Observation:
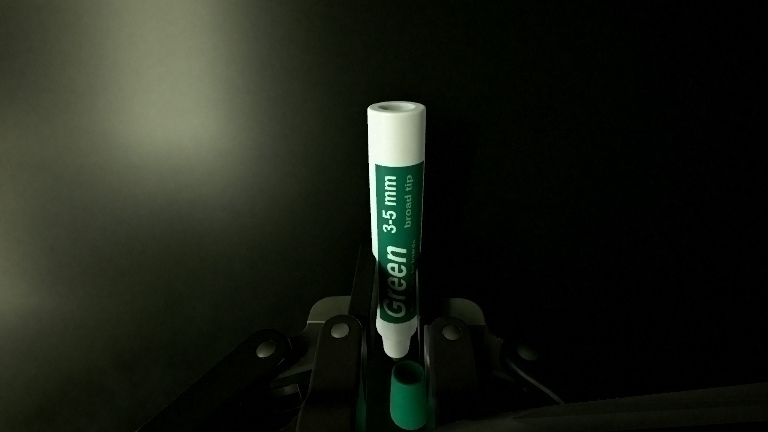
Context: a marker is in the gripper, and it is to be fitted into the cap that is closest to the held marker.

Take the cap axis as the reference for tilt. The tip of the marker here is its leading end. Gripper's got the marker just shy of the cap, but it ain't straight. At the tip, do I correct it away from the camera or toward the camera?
Toward
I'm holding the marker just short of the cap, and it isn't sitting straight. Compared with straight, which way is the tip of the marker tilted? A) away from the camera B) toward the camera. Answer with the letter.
A
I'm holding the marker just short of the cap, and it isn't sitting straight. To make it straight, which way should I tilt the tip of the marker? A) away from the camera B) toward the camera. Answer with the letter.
B
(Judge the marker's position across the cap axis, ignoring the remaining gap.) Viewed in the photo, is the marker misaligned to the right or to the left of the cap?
Left
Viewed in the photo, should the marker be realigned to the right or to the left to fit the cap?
Right
